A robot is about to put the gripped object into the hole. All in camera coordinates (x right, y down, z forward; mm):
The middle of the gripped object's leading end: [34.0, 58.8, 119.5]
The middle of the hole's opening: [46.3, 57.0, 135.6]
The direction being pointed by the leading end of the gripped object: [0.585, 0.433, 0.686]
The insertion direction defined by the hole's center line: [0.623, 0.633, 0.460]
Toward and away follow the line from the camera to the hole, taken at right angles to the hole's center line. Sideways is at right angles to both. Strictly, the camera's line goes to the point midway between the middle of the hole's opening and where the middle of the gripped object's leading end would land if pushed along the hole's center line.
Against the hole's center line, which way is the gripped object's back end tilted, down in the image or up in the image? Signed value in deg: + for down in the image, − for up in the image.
9
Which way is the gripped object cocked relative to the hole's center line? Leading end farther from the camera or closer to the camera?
Farther
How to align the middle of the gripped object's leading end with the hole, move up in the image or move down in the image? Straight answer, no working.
Up
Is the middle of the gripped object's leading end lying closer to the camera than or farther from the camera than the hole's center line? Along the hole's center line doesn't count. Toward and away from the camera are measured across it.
Closer
